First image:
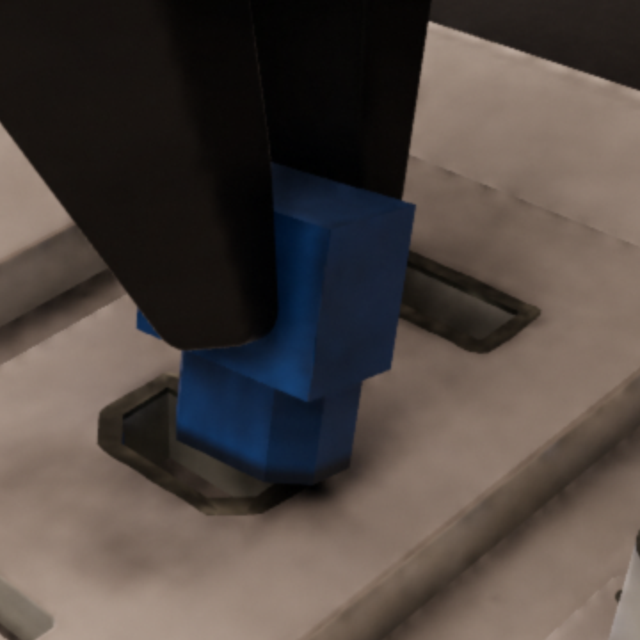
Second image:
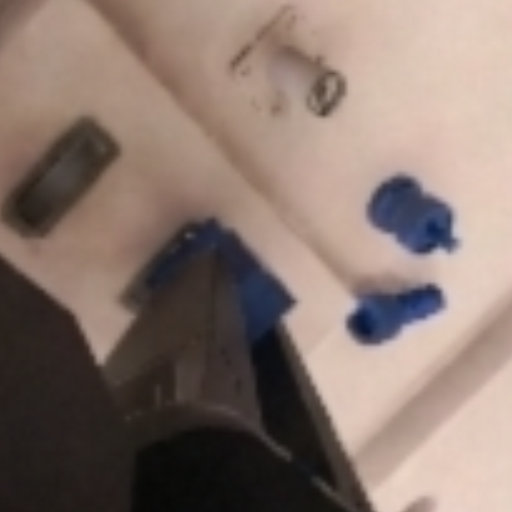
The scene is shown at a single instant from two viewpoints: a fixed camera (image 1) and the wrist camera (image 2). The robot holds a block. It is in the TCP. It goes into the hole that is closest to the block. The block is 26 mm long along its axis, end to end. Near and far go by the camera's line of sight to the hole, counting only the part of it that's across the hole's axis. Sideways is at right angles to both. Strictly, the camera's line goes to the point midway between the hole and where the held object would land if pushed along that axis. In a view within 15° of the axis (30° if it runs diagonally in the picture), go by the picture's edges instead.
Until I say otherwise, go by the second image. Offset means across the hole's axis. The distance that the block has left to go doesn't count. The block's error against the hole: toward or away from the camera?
Toward
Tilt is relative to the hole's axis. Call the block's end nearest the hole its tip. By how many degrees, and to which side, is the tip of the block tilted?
6° to the right
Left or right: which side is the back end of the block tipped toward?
Left
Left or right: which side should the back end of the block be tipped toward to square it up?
Right
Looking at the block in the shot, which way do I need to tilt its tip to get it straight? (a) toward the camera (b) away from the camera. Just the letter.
a
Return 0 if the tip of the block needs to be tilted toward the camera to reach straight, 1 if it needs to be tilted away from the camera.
0
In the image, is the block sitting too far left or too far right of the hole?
Right
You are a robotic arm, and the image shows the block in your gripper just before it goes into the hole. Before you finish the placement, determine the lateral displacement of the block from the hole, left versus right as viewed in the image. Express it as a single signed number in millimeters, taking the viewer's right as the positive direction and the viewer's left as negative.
+5.6 mm
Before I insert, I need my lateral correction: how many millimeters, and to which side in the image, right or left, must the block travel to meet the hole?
5.6 mm, left
